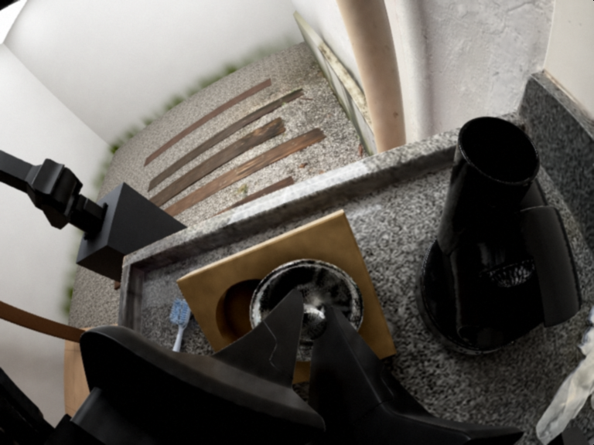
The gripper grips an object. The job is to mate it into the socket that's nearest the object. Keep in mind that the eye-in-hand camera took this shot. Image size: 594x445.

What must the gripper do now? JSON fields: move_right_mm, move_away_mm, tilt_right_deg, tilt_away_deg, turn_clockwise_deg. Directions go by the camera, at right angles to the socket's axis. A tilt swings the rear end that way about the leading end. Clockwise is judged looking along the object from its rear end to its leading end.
{"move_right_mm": -15.1, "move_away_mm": 19.4, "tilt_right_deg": -9, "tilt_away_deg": 4, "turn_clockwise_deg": 0}
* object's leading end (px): (306, 307)
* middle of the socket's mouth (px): (262, 325)
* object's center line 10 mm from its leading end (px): (308, 318)
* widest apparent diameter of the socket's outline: 100 px
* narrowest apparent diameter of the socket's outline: 81 px
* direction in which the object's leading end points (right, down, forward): [-0.04, -0.10, 0.99]
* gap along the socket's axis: 4.9 mm
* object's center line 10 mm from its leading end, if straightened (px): (303, 319)
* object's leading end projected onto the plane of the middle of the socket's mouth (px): (307, 302)
